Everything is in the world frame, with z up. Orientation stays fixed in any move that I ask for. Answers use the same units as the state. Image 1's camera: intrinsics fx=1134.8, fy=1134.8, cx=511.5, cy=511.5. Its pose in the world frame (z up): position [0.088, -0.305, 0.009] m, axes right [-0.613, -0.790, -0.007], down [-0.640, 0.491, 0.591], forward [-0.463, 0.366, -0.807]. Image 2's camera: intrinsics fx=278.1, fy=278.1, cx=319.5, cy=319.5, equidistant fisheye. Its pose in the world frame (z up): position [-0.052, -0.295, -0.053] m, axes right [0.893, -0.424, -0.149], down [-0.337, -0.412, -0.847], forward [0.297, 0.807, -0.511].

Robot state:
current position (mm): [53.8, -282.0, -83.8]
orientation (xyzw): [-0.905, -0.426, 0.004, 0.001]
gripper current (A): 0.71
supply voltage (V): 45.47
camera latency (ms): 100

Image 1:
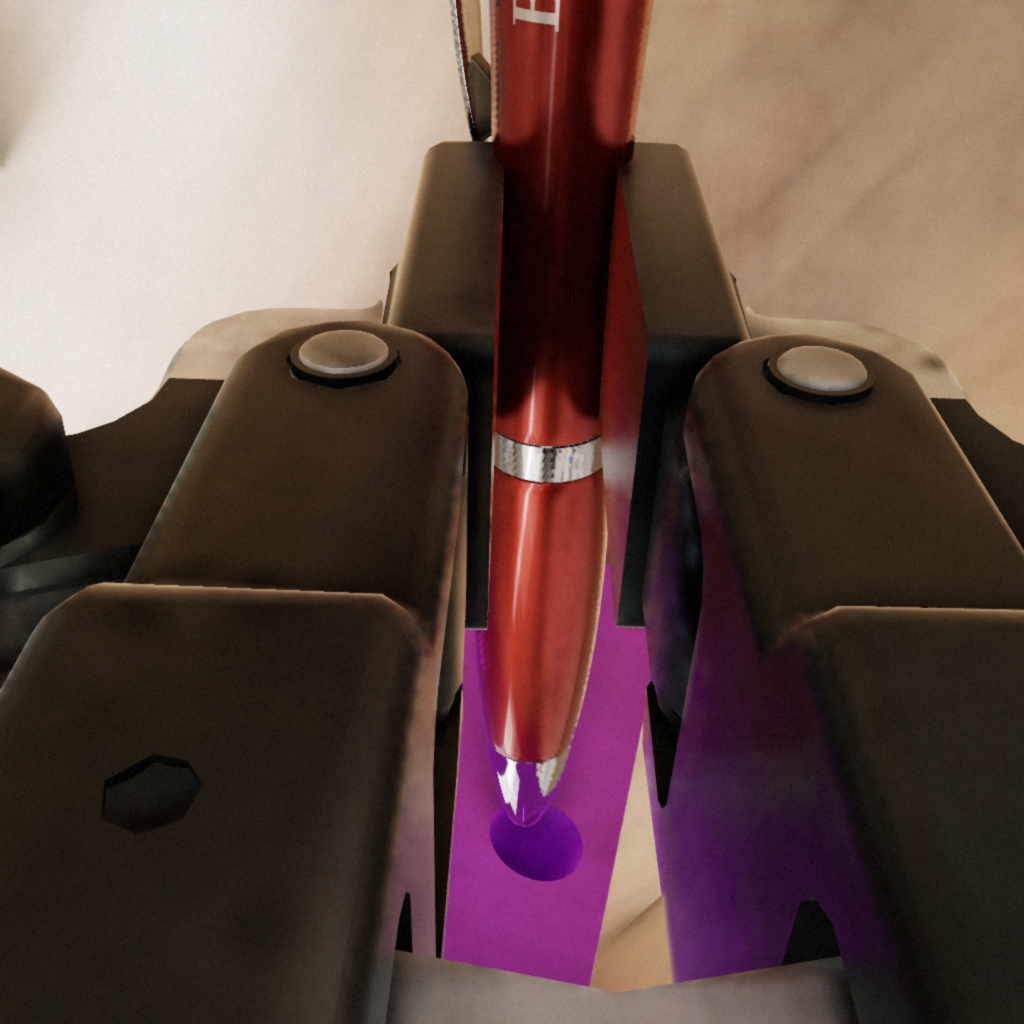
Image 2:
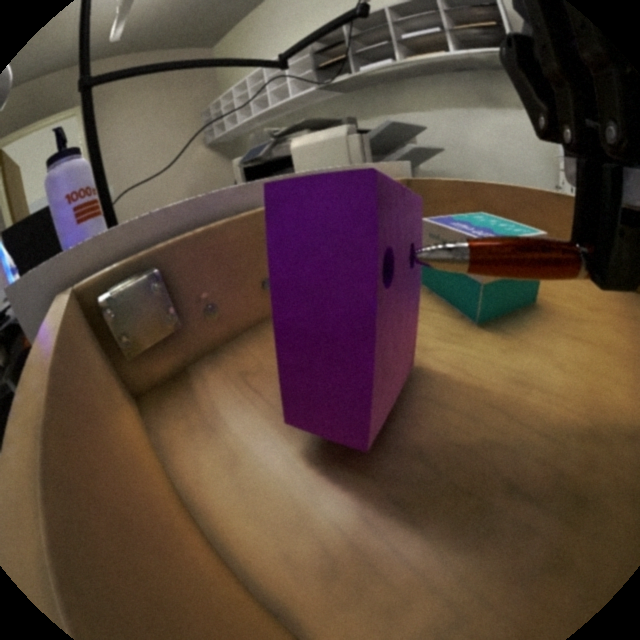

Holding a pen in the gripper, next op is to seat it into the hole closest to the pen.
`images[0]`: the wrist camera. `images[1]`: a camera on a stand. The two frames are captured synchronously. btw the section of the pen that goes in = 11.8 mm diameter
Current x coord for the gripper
53.8
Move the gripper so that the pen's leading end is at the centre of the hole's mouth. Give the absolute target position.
[46.7, -278.5, -86.5]
